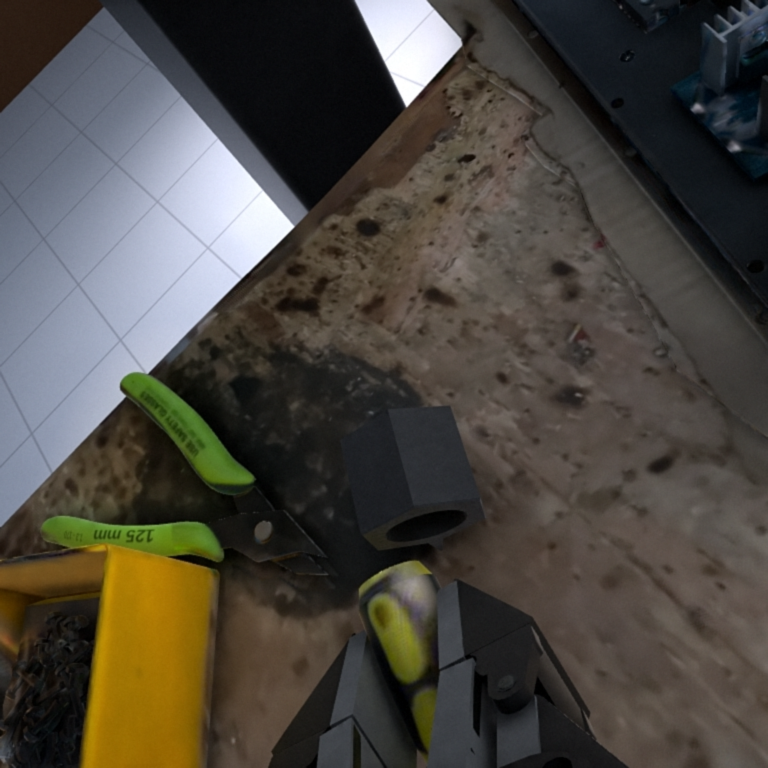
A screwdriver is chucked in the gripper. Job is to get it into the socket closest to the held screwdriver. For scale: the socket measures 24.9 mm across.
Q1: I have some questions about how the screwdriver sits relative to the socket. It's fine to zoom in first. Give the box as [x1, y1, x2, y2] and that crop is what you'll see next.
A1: [150, 428, 490, 768]
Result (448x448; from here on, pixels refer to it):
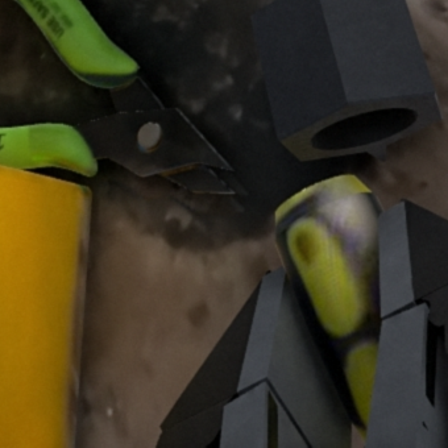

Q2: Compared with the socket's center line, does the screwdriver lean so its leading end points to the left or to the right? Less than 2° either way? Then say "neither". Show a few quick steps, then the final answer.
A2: Leading end at [313, 189]
30 mm back along its center line: [373, 328]
If it were straight, that would be at [348, 338]
The difference has a component of 27.2 px to the right
At about 5.01 px/mm, that's 27.2 / 5.01 = 5.4 mm
Its tail end leans asin(5.4 / 30) = 10° that way, so its leading end points to the left
Answer: left

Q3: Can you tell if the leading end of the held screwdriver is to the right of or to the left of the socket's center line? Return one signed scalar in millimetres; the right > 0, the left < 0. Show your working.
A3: Leading end at [313, 189], socket at [364, 129]
Gap along the axis ≈ 9.8 mm
Pushed straight in, it lands at [302, 146]
Its miss has a component of 63.5 px to the left
Scale that way ≈ 4.49 px/mm
Offset = 63.5 / 4.49 = 14.1 mm
Answer: -14.1

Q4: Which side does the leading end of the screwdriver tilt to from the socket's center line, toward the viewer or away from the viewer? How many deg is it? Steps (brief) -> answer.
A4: If it were straight, the screwdriver would be seen about 77° from end-on
It's seen about 76° from end-on
Its tail end leans 77 - 76 = 1° toward the viewer, so its leading end points away from the viewer
Answer: away, 1°

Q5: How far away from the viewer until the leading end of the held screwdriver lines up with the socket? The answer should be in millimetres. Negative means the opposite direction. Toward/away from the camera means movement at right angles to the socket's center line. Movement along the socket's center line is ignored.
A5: -0.2

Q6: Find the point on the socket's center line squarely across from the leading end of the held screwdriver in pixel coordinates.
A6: [376, 172]
